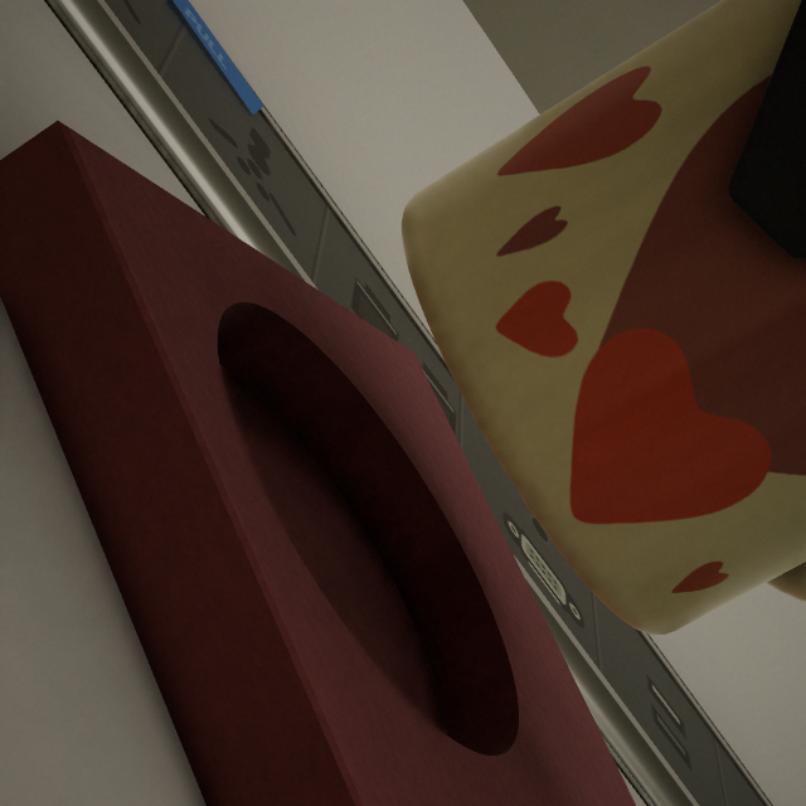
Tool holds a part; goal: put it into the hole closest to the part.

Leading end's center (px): (529, 420)
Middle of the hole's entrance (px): (374, 523)
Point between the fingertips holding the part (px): (799, 260)
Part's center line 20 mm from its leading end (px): (637, 357)
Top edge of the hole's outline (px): (238, 302)
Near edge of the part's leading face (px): (485, 446)
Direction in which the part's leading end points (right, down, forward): [-0.84, 0.49, 0.23]
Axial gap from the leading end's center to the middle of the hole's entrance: 26.8 mm
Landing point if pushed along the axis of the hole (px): (390, 505)
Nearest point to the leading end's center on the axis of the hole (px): (517, 435)
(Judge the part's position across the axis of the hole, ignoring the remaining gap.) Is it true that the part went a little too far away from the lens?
Yes
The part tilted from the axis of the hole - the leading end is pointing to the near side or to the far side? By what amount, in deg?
0.8 deg to the near side
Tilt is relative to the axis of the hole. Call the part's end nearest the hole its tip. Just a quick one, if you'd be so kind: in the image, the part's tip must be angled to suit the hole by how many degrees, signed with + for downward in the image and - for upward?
+1.6°
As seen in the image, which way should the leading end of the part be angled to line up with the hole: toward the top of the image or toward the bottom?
bottom
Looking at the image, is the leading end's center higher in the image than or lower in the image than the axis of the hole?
Higher
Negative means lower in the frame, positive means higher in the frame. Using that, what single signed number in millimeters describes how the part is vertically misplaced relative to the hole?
+1.1 mm
